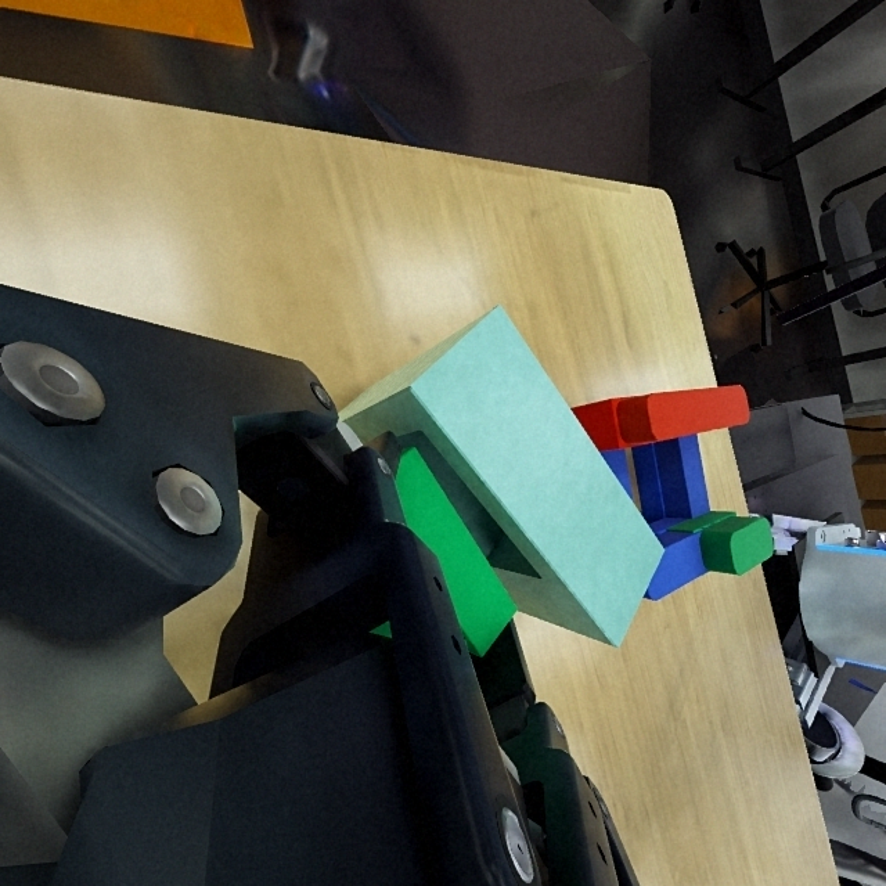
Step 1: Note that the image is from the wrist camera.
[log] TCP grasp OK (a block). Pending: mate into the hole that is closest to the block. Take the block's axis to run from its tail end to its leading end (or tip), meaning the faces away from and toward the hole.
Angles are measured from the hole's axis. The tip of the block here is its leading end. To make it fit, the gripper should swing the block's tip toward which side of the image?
Left
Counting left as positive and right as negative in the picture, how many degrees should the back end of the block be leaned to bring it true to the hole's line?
-5.8°
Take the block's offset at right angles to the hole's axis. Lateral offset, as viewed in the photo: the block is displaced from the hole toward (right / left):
Right
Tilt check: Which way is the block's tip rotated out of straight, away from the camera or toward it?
The tip is rotated 6.4° away from the camera.
